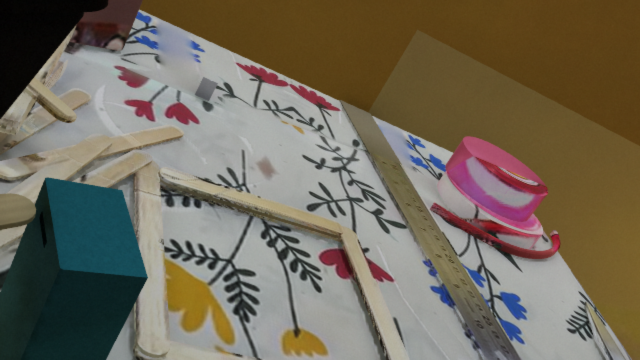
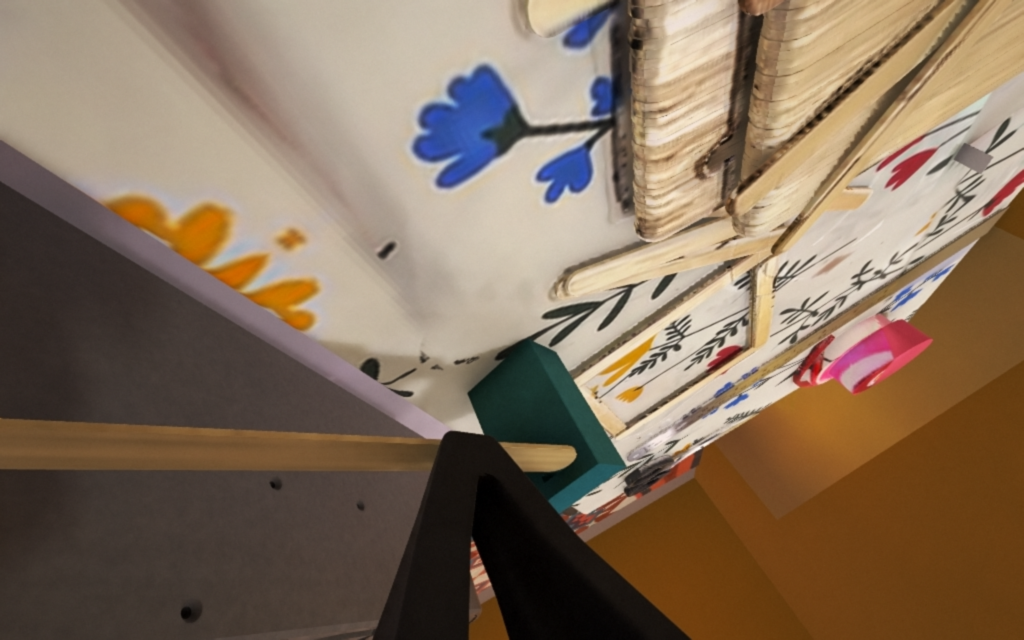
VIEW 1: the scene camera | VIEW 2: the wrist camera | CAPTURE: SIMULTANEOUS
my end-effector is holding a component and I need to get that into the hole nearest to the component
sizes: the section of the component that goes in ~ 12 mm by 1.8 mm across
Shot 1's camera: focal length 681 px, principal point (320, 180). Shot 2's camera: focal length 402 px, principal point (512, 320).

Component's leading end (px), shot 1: (33, 206)
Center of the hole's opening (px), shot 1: (43, 229)
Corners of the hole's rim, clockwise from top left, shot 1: (42, 210), (46, 241), (43, 249), (39, 217)
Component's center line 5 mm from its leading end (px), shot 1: (14, 209)
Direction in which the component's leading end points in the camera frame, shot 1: [0.70, -0.14, 0.70]
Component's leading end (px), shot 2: (572, 459)
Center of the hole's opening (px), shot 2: (556, 469)
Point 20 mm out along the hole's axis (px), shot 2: (521, 467)
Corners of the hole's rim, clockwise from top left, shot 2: (541, 476), (568, 455), (572, 462), (544, 483)
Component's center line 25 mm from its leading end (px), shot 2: (506, 457)
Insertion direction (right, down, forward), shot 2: [0.61, 0.31, 0.73]
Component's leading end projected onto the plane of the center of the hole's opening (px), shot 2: (575, 459)
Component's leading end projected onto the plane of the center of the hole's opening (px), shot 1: (41, 207)
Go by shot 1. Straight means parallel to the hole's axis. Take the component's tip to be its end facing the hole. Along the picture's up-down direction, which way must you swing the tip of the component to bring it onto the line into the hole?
Downward
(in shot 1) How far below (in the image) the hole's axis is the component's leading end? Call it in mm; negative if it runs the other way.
-5.6
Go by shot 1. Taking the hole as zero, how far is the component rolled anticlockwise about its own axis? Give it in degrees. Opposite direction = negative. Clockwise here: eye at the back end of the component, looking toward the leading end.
1
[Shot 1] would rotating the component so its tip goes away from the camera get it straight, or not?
no
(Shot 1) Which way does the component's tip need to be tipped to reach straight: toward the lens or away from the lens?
Toward the lens, by 9°.
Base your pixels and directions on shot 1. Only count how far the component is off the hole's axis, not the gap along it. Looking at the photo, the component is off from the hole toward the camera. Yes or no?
No
